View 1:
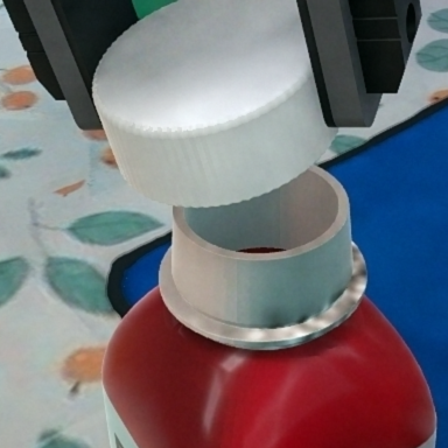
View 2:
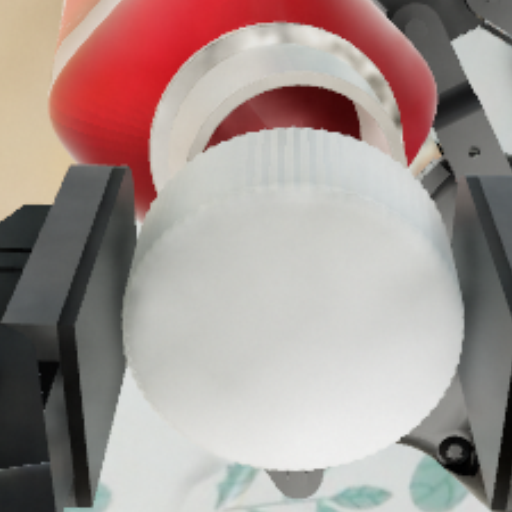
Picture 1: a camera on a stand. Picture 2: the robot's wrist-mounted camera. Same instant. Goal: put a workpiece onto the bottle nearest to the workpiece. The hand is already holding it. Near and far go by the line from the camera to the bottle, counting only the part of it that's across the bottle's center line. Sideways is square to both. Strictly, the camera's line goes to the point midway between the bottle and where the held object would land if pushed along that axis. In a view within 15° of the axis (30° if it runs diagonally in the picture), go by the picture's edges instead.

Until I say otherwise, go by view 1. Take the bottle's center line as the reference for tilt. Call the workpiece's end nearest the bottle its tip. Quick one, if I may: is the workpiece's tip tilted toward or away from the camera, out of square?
Away

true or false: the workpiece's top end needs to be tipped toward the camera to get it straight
false

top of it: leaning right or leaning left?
left

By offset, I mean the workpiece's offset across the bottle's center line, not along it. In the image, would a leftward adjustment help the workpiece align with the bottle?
No

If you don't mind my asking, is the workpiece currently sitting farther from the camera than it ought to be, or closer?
closer
